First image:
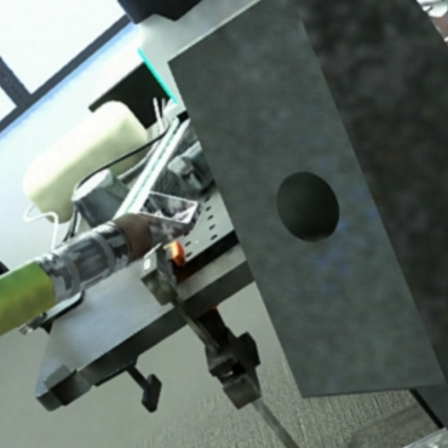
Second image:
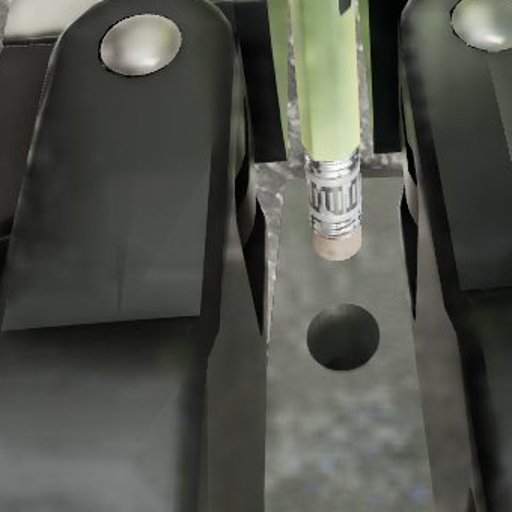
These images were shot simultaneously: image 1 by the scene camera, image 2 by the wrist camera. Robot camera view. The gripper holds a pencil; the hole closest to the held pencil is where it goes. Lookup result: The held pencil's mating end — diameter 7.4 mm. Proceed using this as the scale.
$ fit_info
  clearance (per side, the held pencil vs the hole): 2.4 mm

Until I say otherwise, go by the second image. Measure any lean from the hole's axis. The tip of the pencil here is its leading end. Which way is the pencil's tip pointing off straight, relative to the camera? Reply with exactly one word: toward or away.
toward

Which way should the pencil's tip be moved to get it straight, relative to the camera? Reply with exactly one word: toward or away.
away

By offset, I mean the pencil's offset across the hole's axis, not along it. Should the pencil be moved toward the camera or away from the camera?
away from the camera

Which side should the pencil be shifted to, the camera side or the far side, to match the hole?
The far side, 7 mm.

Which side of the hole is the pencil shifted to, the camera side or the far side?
The camera side, 7 mm.
